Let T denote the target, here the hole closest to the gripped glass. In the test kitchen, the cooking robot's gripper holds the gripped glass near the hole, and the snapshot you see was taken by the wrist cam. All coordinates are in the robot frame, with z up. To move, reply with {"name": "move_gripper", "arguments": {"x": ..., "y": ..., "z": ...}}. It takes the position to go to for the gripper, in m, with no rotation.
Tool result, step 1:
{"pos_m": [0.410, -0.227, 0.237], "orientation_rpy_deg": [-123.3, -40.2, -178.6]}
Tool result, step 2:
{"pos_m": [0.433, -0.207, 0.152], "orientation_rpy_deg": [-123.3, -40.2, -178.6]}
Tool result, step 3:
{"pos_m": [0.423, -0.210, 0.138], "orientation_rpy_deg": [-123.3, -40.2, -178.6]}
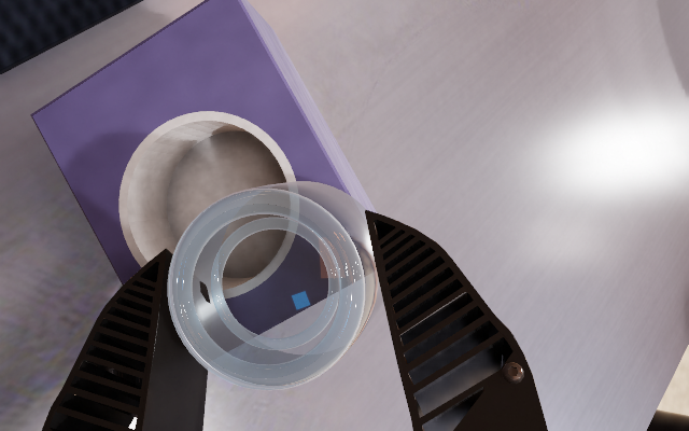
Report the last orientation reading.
[-123.3, -40.2, -178.6]

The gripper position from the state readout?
[0.423, -0.210, 0.138]

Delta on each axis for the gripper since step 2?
[-0.010, -0.003, -0.014]

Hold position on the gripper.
{"name": "move_gripper", "arguments": {"x": 0.423, "y": -0.210, "z": 0.138}}
